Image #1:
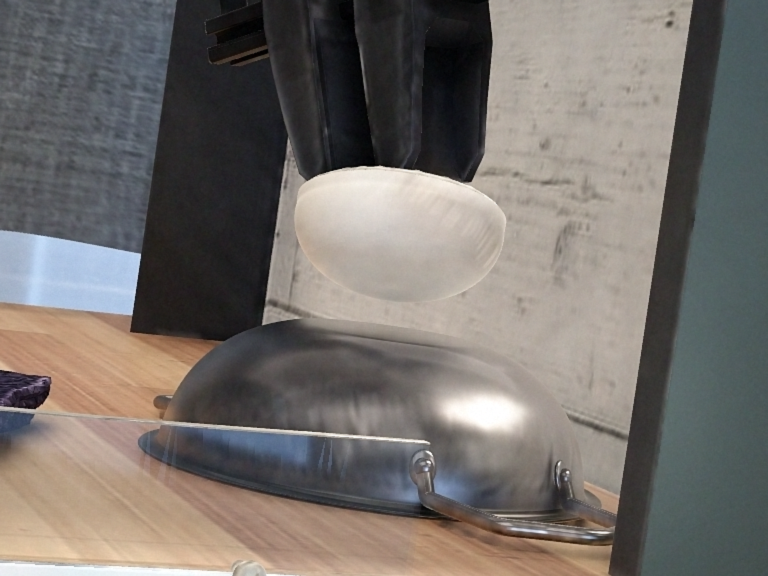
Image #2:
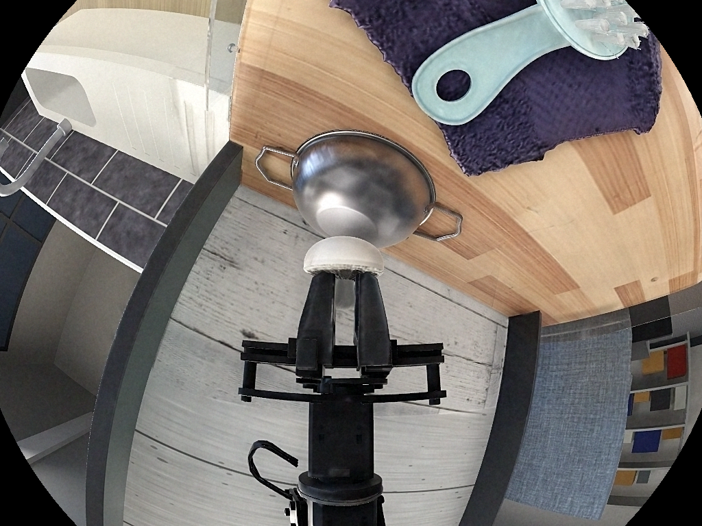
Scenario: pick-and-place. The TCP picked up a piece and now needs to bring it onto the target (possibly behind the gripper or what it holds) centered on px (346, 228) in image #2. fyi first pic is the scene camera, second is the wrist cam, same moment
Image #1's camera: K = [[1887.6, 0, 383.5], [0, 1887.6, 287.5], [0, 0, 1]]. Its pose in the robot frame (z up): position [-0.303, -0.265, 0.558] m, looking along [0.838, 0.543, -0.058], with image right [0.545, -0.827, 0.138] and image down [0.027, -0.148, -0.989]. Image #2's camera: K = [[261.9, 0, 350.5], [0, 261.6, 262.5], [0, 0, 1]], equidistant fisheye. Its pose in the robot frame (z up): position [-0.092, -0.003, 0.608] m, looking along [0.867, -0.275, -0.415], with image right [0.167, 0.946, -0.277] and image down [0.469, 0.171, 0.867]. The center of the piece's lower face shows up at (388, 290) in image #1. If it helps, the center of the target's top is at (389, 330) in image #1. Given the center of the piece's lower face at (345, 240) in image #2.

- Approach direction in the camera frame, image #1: [-0.14, 0.99, 0.06]
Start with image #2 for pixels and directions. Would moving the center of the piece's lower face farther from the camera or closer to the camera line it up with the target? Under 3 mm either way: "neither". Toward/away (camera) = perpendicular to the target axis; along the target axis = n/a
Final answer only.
neither
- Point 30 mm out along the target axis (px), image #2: (331, 272)
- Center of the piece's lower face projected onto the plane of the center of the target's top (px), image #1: (383, 329)
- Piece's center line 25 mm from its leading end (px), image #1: (405, 180)
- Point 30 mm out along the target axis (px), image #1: (409, 189)
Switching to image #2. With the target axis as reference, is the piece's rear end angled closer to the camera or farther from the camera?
Farther
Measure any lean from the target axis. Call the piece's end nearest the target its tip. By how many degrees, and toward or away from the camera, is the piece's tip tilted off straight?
12 degrees, toward the camera.
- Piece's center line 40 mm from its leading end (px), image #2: (341, 310)
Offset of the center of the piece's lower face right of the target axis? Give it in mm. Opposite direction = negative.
1.8
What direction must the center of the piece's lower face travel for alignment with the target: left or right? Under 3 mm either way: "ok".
ok
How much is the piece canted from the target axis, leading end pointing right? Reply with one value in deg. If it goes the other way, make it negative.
-15
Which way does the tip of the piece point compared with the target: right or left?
Left
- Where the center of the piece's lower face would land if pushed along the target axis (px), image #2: (349, 228)
